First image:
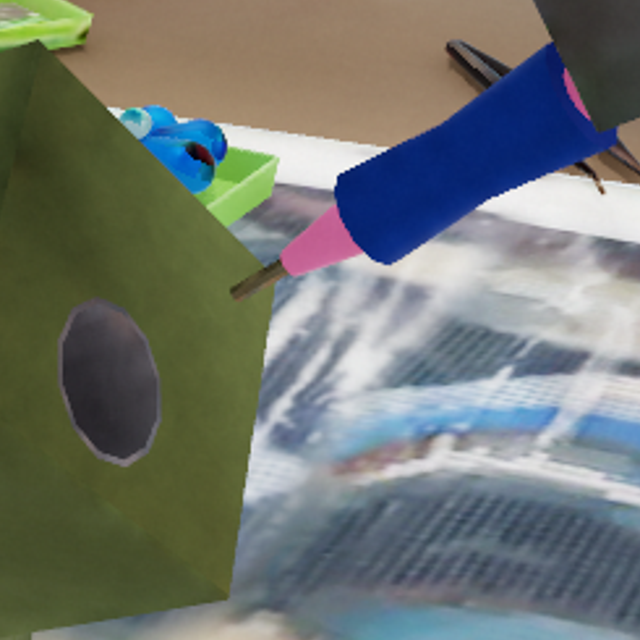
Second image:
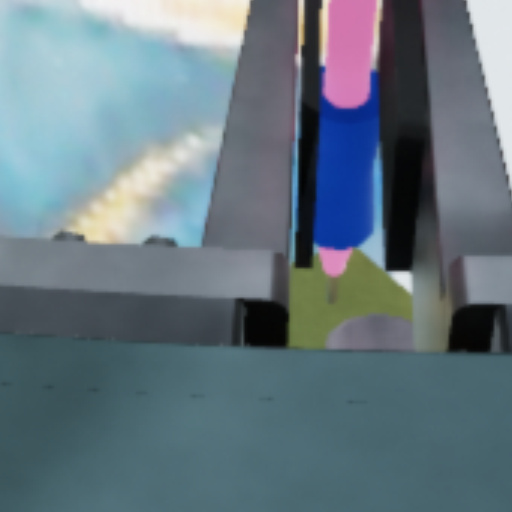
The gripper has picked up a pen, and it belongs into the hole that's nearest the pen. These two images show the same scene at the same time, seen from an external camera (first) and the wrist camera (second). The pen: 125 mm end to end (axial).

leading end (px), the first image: [236, 294]
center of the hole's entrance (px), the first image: [111, 381]
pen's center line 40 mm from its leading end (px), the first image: [532, 123]
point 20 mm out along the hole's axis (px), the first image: [265, 344]
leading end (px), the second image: [331, 299]
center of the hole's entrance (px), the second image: [381, 349]
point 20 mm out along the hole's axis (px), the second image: [390, 253]
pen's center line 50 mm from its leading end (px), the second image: [347, 70]
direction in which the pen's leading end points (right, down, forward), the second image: [-0.03, 0.80, 0.60]
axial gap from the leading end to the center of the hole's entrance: 13 mm
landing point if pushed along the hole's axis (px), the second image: [327, 363]
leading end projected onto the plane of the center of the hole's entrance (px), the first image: [136, 319]
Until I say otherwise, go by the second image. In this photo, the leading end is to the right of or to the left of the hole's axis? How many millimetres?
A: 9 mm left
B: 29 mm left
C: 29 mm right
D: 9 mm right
A
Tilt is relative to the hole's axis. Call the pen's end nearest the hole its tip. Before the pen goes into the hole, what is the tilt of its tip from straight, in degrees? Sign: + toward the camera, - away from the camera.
-13°
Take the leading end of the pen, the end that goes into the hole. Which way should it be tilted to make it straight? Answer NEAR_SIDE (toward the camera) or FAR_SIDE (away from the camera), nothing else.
NEAR_SIDE
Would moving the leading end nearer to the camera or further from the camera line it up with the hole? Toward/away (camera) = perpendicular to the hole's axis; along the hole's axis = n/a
further
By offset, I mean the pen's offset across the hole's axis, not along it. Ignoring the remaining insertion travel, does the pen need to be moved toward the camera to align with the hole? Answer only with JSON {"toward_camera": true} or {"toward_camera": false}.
{"toward_camera": false}
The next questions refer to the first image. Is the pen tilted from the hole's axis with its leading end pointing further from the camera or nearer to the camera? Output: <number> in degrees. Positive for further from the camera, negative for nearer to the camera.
3
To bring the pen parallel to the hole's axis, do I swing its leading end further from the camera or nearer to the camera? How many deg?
nearer, 3 degrees
